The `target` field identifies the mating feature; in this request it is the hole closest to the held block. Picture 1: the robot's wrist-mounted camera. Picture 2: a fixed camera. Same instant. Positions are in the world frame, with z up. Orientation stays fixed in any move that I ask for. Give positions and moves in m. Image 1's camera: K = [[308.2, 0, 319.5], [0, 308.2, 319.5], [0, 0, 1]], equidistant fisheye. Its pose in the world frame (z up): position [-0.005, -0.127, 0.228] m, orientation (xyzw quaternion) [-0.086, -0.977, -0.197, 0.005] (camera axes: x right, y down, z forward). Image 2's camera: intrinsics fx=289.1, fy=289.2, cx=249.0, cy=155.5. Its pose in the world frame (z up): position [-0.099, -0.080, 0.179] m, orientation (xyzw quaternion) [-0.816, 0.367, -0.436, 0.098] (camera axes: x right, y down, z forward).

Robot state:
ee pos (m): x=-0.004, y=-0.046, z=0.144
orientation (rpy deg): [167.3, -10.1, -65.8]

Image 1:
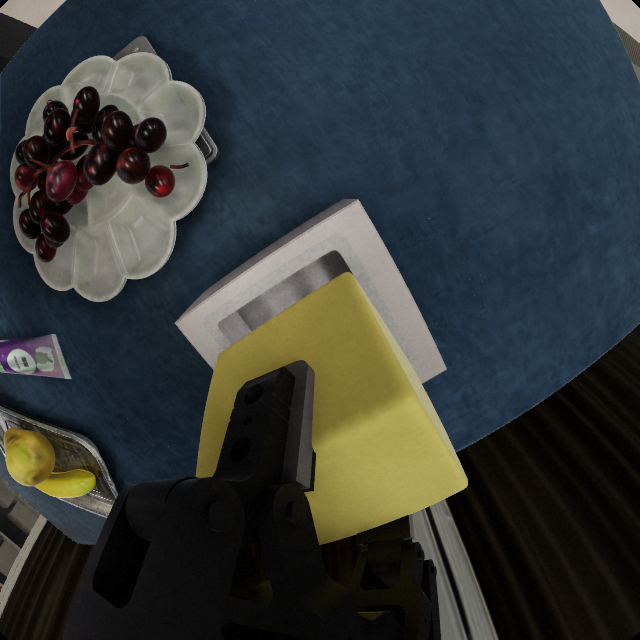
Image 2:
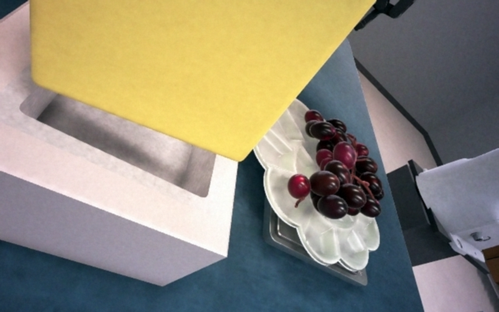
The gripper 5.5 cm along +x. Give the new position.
x=0.051, y=-0.046, z=0.144
